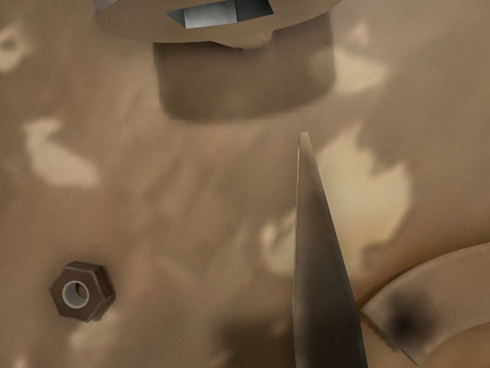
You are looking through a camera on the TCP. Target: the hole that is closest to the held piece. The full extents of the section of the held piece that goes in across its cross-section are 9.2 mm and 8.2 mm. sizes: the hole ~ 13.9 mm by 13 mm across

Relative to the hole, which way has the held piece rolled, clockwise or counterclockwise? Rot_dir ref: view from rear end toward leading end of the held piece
clockwise
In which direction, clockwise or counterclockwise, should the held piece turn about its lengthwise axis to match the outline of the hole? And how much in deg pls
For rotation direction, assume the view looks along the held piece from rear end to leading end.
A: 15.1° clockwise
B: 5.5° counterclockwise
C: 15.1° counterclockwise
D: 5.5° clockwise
B
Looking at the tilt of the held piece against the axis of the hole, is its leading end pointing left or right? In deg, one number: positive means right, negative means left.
-0.3
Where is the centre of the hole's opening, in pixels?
(222, 13)
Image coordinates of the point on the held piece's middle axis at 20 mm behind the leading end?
(318, 266)
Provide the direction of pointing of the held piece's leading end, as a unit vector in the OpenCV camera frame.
[-0.13, -0.99, -0.09]
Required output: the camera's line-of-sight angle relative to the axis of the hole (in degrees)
76.0°
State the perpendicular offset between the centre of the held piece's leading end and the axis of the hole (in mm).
9.3 mm
